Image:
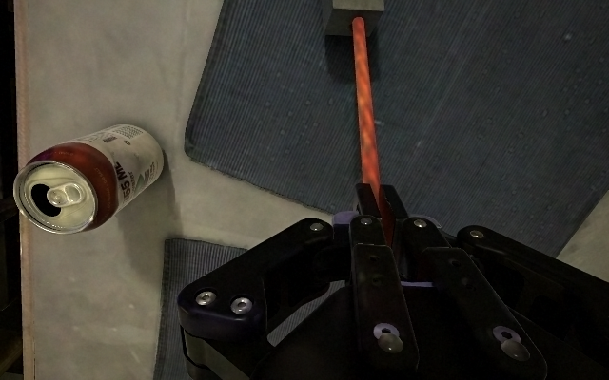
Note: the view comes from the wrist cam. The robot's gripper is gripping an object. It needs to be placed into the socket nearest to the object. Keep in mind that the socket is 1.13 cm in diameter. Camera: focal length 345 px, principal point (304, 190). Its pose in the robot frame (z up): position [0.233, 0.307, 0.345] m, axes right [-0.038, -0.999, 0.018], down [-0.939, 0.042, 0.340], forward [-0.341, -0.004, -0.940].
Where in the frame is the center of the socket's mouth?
(353, 27)
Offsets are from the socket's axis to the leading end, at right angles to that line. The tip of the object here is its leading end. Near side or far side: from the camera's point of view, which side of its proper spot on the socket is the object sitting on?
Near side
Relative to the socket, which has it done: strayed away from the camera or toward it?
toward
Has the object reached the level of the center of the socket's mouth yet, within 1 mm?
no
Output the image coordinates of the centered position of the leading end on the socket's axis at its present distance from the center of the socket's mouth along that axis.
(354, 35)
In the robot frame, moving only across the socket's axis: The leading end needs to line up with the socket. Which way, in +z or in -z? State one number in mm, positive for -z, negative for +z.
15.0
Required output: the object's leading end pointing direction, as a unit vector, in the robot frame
[0.59, -0.08, -0.80]
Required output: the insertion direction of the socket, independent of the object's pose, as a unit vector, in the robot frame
[0.88, 0.00, -0.47]
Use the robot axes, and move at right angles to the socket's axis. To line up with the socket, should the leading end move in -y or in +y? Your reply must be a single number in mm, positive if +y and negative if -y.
0.5
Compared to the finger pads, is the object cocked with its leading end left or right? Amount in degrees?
1° left
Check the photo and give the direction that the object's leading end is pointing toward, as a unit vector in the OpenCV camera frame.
[0.04, -0.83, 0.55]
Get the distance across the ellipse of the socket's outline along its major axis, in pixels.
14
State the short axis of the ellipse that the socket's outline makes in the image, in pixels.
8
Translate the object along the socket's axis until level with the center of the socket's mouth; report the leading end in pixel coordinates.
(357, 14)
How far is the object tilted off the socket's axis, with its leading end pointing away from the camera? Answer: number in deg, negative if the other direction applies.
26
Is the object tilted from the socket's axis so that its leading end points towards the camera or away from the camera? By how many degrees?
26° away
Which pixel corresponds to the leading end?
(358, 22)
